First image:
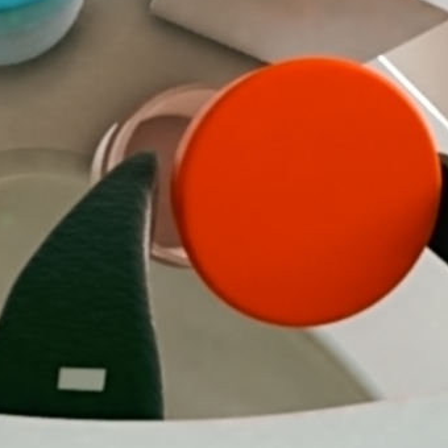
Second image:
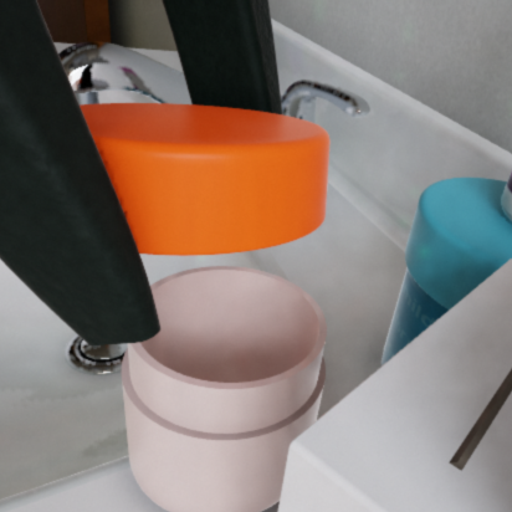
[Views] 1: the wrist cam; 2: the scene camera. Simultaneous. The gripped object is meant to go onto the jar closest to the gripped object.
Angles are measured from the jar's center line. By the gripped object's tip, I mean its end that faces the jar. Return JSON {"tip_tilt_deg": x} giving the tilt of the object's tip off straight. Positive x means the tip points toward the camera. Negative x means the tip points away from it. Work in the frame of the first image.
{"tip_tilt_deg": -8.7}
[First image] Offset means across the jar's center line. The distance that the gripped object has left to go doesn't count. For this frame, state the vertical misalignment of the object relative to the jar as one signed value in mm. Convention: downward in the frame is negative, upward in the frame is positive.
-6.5 mm
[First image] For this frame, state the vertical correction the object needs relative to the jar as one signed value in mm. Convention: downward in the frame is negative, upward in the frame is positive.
+6.5 mm
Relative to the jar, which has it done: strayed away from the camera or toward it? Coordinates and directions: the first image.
away
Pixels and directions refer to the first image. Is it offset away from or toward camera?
Away
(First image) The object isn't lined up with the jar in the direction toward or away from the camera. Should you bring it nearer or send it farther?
Nearer
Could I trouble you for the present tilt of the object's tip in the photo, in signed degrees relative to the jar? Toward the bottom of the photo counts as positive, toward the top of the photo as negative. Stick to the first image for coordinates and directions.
-7.1°
